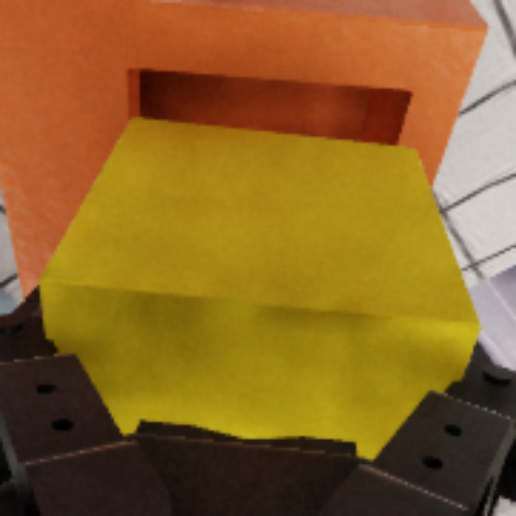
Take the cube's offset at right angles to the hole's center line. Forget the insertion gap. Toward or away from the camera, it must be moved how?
Toward the camera
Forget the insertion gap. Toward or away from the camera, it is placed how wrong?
Too far away from the camera
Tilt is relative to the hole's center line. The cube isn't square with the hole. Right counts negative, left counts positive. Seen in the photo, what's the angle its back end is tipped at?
5°
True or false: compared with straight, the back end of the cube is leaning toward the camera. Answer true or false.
true
